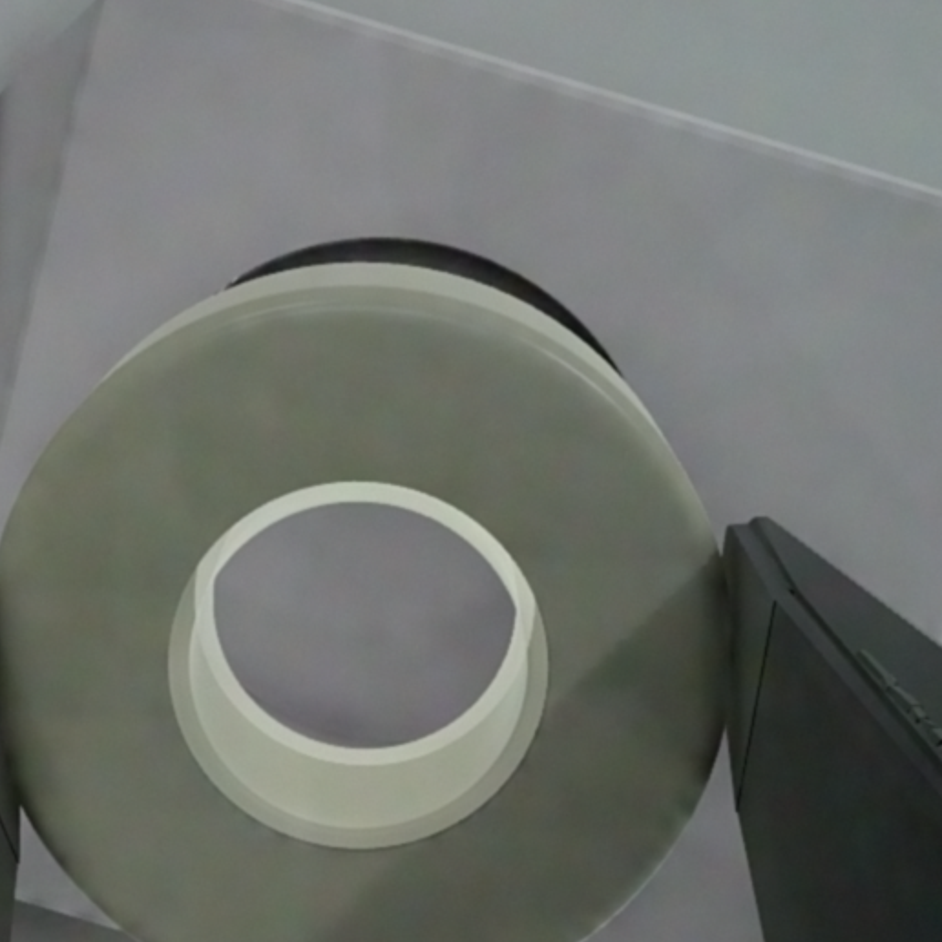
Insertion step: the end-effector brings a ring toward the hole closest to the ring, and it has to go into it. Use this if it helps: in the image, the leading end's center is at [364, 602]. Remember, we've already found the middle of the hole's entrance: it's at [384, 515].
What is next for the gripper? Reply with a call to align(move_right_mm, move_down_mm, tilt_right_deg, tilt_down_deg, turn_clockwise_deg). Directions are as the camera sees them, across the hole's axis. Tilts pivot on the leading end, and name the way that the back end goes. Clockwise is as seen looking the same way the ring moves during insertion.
align(-4.6, 5.2, -6, 1, 0)
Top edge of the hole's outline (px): [382, 237]
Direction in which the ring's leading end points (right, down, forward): [0.00, -0.26, 0.97]
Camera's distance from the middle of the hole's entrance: 21.6 cm
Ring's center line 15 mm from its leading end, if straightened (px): [336, 659]
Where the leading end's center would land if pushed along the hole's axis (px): [434, 461]
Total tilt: 6 deg
